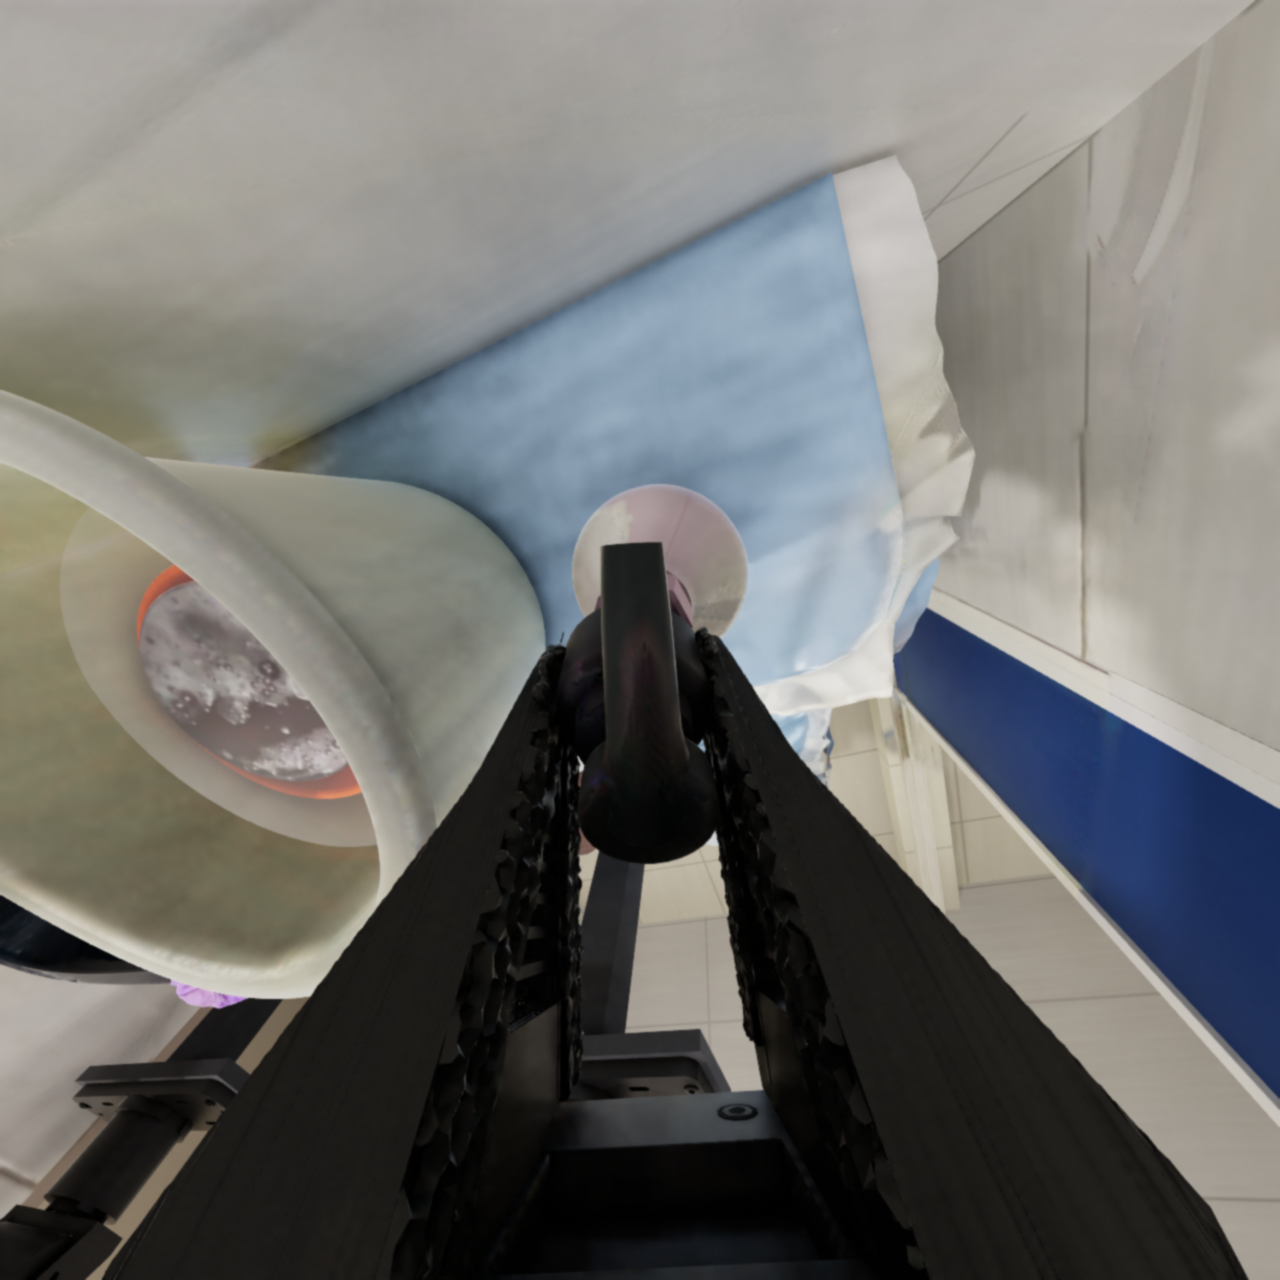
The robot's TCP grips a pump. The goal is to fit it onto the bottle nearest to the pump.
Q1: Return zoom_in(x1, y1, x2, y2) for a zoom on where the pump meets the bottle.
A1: zoom_in(380, 450, 840, 910)
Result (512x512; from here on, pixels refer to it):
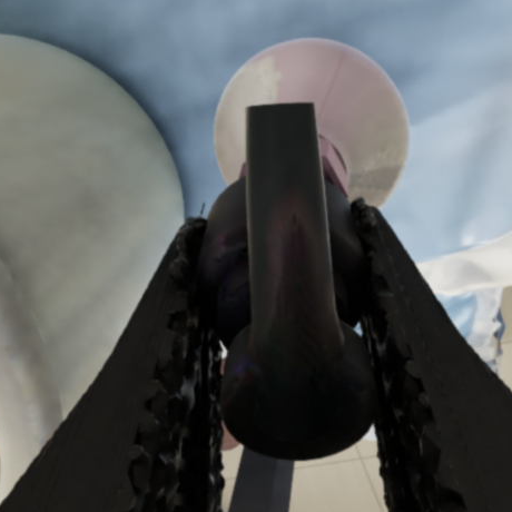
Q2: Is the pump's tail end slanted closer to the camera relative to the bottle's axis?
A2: no
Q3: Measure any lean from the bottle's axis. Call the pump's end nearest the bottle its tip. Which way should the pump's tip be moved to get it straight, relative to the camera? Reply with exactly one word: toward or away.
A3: away
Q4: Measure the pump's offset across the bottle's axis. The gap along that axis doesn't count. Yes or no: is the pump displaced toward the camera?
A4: No
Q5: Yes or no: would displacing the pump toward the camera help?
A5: Yes
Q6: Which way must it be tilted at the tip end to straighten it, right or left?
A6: right
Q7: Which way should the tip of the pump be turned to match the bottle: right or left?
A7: Right
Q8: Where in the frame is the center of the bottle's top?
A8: (289, 200)
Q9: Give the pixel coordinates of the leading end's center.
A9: (282, 238)
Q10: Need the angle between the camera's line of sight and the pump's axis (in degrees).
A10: 33
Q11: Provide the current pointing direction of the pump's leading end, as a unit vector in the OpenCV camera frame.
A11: [-0.02, -0.50, 0.86]
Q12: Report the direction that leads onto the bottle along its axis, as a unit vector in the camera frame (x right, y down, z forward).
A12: [0.11, -0.39, 0.92]
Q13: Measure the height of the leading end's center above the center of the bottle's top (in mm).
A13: 11.1
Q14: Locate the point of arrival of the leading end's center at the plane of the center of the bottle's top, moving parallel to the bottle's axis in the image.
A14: (288, 216)
